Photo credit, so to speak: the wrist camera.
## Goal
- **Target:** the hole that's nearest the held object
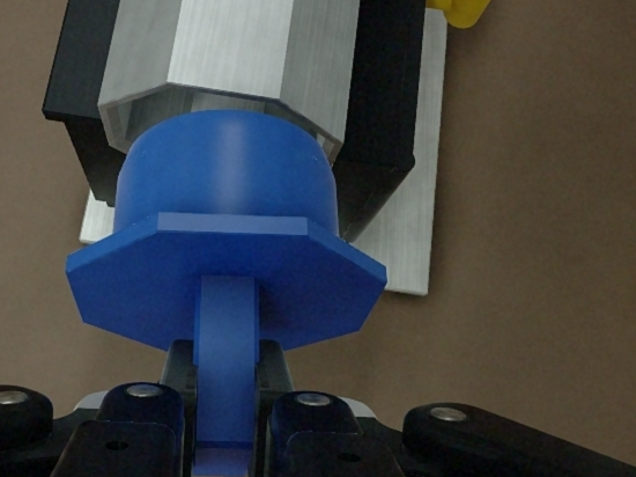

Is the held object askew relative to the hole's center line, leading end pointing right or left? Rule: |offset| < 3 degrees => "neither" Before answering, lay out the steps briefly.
Leading end at [227, 170]
50 mm back along its center line: [223, 384]
If it were straight, that would be at [191, 391]
The difference has a component of 28.7 px right
At about 4.93 px/mm, that's 28.7 / 4.93 = 5.8 mm
Its back end leans asin(5.8 / 50) = 7° that way, so its leading end points left
=> Left

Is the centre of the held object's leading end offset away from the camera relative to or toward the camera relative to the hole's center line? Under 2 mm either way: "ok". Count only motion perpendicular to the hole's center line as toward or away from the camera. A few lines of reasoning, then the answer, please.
Leading end at [227, 170], hole at [218, 145]
Gap along the axis ≈ 11.0 mm
Pushed straight in, it lands at [234, 126]
Its miss has a component of 20.9 px toward the camera
Scale that way ≈ 1.68 px/mm
Offset = 20.9 / 1.68 = 12.4 mm
=> Toward

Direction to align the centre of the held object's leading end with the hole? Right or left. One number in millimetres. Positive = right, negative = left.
-2.9

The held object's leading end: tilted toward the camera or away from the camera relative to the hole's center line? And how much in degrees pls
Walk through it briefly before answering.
If it were straight, the held object would be seen about 69° from end-on
It's seen about 57° from end-on
Its back end leans 69 - 57 = 12° toward the camera, so its leading end points away from the camera
=> Away, 12 degrees
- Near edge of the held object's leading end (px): [235, 107]
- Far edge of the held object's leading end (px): [220, 219]
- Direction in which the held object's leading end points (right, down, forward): [0.01, -0.88, 0.47]
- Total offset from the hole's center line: 12.8 mm
